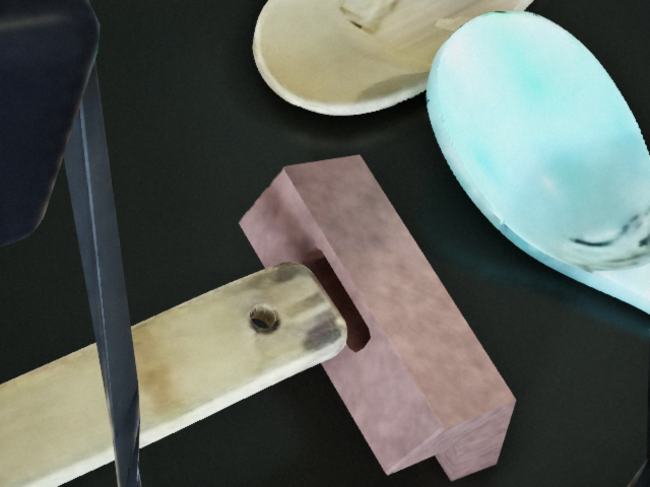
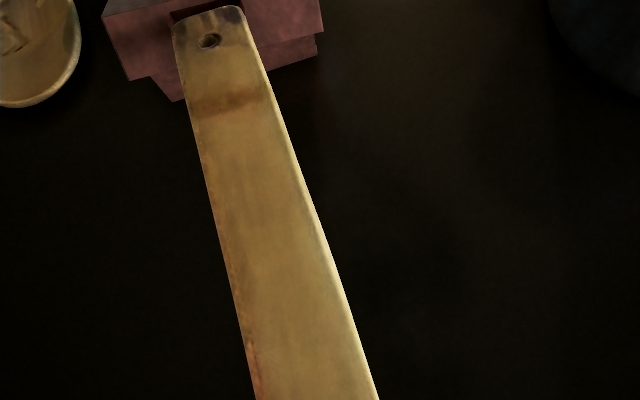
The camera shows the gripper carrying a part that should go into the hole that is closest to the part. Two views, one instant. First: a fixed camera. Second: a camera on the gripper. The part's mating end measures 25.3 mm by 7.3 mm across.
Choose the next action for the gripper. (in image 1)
Tilt the part's back end 8° toward the top of the picture and 17° to the near side, pivoting on its leading end. Roll it 3° clockwise, as seen from its back end. Then guide it straight in.
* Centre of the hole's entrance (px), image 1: (335,299)
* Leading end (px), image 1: (328,301)
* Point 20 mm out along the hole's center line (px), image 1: (273,316)
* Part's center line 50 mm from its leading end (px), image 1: (137,386)
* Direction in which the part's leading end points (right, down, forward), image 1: [0.81, -0.34, 0.47]
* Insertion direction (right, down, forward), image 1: [0.70, -0.15, 0.70]
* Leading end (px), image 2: (206,17)
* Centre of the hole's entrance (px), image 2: (206,16)
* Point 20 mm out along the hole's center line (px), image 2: (209,33)
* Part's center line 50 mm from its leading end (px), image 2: (235,118)
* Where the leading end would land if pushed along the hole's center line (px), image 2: (206,15)
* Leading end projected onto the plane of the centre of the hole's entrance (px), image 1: (336,298)
